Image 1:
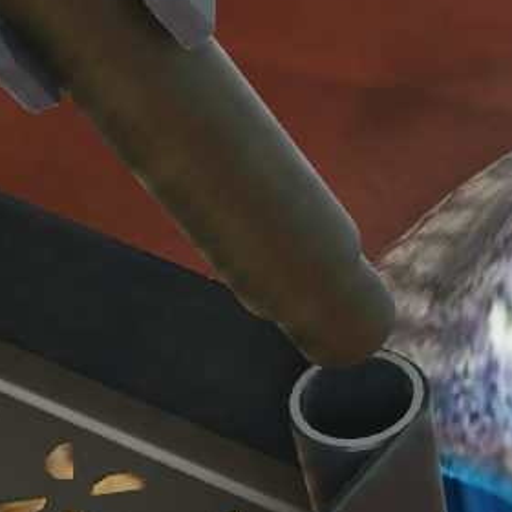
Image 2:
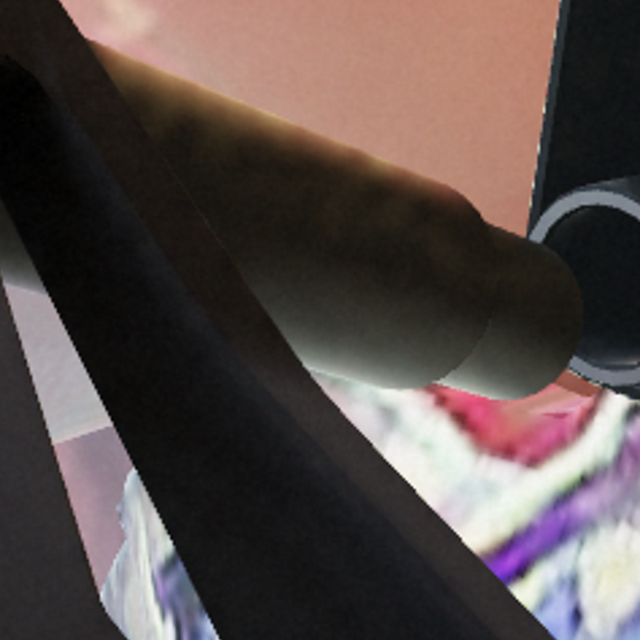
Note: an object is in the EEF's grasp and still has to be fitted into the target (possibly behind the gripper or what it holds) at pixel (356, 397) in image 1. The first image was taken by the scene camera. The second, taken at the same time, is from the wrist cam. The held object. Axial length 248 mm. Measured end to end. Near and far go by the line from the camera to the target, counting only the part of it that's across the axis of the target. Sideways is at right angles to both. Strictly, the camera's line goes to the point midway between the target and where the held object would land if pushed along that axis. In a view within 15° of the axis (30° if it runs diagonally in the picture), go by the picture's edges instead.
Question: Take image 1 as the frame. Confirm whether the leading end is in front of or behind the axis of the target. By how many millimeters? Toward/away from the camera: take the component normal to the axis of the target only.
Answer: Behind, 0.1 mm
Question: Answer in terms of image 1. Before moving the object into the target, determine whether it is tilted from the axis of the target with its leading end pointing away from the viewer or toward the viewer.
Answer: Away
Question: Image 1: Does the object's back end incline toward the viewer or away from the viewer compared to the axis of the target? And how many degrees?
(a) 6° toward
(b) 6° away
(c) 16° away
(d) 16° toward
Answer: d
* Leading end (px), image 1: (345, 322)
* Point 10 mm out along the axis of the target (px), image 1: (345, 342)
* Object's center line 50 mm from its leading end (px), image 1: (194, 134)
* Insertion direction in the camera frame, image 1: [0.10, 0.71, 0.70]
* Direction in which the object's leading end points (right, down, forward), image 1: [0.30, 0.43, 0.85]
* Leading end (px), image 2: (513, 319)
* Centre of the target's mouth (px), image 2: (605, 287)
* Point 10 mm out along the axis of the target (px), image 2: (540, 309)
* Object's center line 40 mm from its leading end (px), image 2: (239, 227)
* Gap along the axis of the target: 13.4 mm
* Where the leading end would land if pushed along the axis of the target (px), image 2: (601, 291)
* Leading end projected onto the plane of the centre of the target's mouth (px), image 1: (360, 396)
